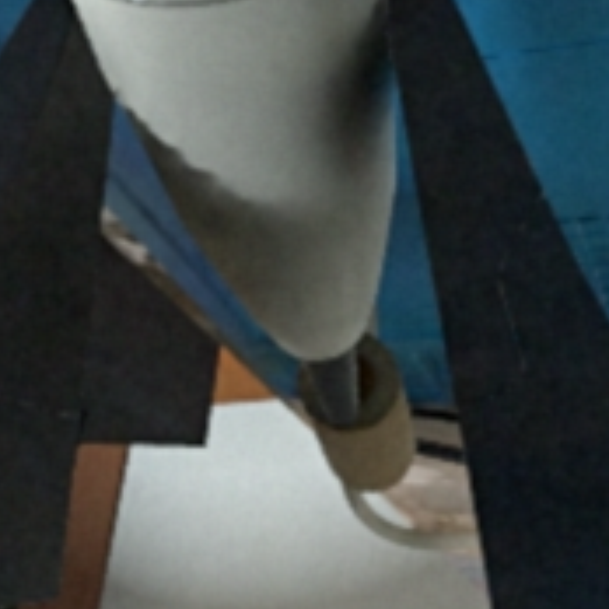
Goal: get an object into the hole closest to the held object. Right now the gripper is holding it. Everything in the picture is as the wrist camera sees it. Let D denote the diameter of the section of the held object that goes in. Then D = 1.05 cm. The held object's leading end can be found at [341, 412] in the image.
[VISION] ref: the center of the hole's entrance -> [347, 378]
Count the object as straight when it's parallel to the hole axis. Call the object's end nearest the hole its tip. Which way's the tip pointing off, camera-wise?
Toward the camera.
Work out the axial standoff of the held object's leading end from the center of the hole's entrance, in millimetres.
2.1
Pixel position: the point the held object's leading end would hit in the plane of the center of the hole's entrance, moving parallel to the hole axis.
[343, 416]
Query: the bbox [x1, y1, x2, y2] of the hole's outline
[319, 350, 376, 407]
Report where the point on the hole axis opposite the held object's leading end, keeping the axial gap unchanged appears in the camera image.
[346, 374]
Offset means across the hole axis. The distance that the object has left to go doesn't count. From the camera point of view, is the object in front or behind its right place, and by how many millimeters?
In front, 6.8 mm
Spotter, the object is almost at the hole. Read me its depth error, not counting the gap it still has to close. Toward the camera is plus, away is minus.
+6.8 mm
